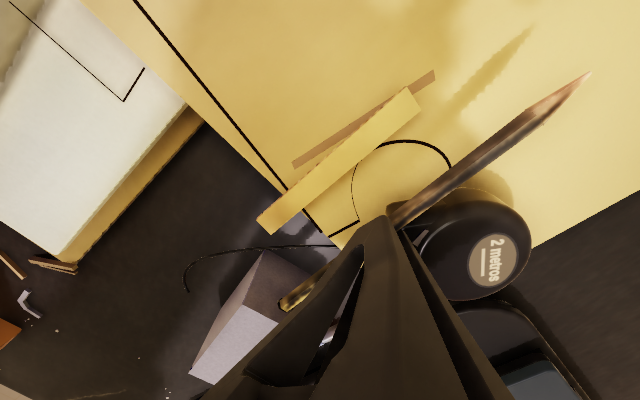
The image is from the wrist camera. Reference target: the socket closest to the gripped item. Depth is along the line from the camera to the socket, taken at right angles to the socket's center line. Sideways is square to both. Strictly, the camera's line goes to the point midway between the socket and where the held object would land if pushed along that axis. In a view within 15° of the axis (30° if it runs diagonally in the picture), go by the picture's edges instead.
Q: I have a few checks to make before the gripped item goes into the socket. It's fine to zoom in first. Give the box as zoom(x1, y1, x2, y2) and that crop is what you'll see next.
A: zoom(250, 250, 350, 350)
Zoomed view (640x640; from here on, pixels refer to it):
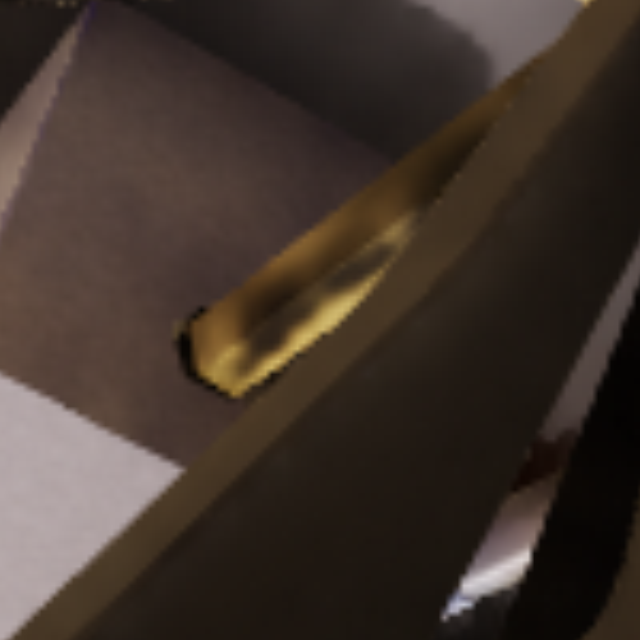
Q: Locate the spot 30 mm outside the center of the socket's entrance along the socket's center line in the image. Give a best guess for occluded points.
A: [438, 100]
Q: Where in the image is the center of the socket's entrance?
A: [216, 352]
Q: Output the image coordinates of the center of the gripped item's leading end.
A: [225, 350]
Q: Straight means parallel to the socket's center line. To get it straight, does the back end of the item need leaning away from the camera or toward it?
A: Away from the camera
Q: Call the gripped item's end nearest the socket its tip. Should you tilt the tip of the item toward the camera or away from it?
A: toward
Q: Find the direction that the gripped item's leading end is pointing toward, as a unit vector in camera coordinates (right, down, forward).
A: [-0.65, 0.62, 0.44]
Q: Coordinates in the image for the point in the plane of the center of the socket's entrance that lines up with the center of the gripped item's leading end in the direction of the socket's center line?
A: [214, 363]
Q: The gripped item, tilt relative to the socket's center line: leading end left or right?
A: Left
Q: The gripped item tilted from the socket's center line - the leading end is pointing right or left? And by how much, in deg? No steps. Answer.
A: 8 deg left
